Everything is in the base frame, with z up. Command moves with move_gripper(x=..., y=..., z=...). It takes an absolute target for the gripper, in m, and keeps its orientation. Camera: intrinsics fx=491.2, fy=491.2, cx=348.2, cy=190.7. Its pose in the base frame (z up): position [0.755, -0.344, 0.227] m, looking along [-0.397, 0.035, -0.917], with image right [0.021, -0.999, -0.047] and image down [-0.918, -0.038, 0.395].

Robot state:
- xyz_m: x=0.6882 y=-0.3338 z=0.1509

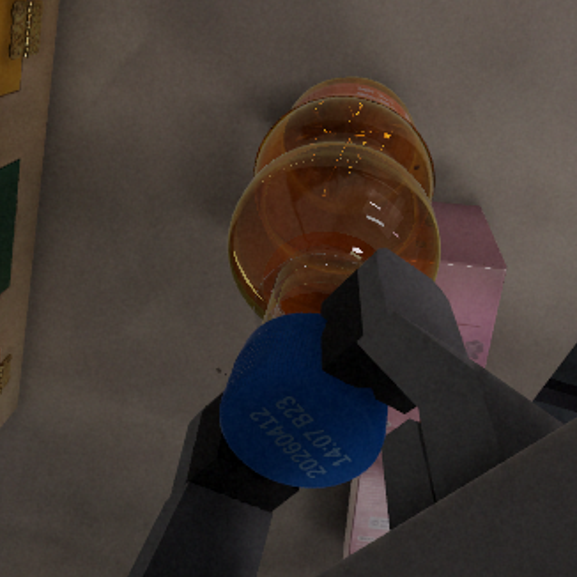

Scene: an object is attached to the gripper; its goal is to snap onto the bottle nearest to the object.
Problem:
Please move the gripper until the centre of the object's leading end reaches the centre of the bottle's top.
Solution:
move_gripper(x=0.6863, y=-0.3338, z=0.1350)
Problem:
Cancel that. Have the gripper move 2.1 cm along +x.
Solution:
move_gripper(x=0.7092, y=-0.3338, z=0.1509)
